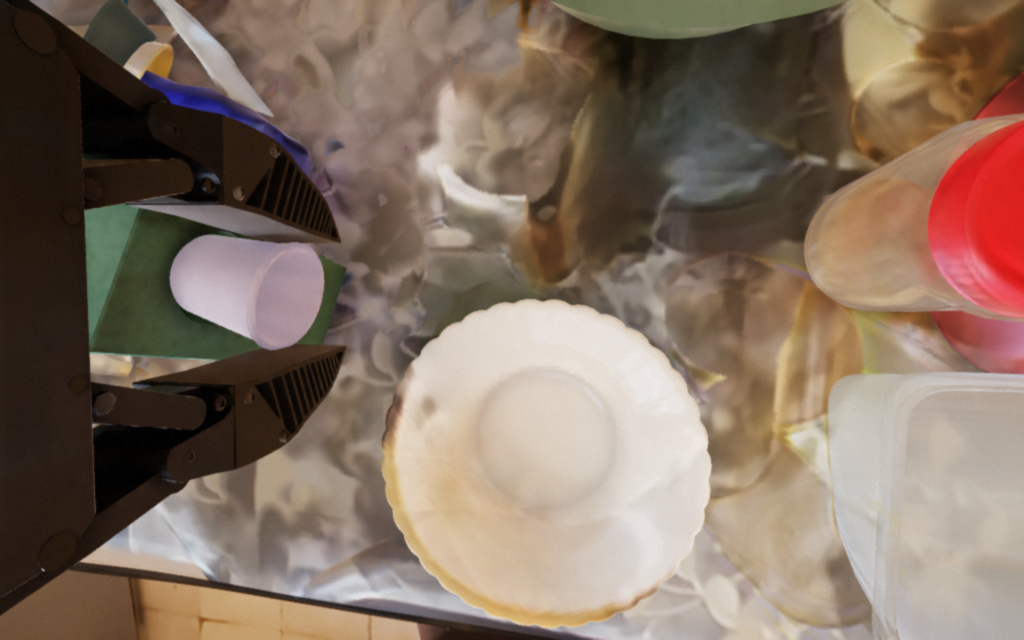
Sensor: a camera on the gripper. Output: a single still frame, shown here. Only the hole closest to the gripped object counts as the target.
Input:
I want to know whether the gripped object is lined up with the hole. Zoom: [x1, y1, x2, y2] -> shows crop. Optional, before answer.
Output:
[40, 140, 310, 410]
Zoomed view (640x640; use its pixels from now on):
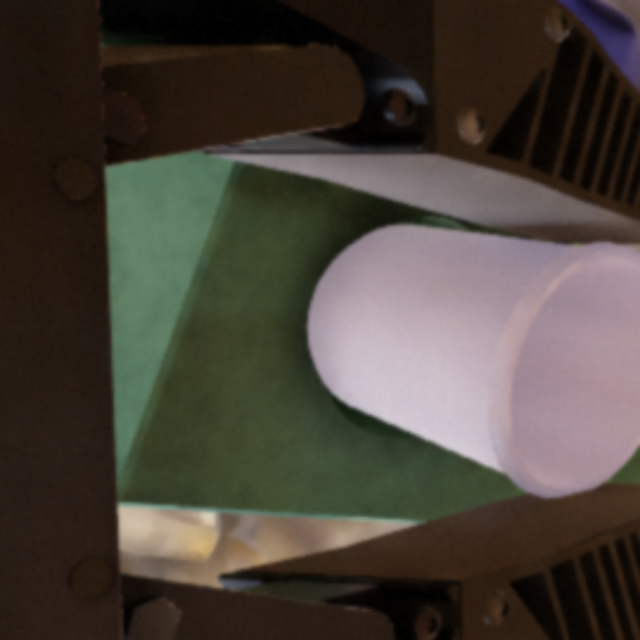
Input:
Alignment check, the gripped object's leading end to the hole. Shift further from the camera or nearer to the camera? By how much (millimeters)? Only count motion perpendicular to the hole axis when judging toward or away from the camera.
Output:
8 mm further
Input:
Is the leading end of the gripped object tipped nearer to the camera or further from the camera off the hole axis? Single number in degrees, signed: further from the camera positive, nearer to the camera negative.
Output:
0
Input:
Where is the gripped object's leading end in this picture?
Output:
(386, 316)
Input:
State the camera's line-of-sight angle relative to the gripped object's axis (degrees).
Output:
48
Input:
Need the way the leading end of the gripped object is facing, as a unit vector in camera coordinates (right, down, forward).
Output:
[-0.96, -0.25, 0.14]
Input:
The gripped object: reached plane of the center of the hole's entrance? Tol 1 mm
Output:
yes
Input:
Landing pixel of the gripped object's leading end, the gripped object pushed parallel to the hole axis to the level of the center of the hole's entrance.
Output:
(384, 315)
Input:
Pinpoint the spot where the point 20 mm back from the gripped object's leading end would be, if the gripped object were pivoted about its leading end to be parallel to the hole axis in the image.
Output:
(496, 345)
